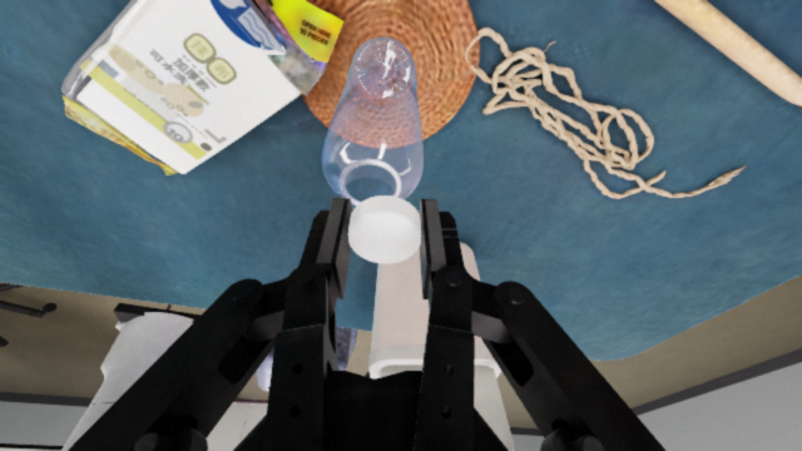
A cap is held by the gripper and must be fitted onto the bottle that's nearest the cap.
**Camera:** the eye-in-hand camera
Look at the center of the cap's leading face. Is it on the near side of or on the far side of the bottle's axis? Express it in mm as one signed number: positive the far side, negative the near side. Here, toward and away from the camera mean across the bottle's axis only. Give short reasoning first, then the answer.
Leading end at x=385, y=223, bottle at x=370, y=186
Gap along the axis ≈ 22.7 mm
Pushed straight on, it lands at x=387, y=191
Its miss has a component of 3.1 px to the far side
Scale that way ≈ 1.6 px/mm
Offset = 3.1 / 1.6 = 1.9 mm
Final answer: 1.9
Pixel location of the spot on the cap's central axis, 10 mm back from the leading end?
x=384, y=239
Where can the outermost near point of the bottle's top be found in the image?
x=371, y=159
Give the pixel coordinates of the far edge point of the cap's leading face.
x=383, y=247
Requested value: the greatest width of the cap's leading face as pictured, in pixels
71
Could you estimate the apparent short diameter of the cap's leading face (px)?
52
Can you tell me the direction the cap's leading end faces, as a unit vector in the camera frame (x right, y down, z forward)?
[0.00, -0.68, 0.73]
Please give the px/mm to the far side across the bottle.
1.6
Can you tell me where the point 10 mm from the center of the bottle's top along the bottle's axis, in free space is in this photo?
x=369, y=199
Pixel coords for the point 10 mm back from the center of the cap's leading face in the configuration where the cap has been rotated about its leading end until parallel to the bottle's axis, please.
x=385, y=240
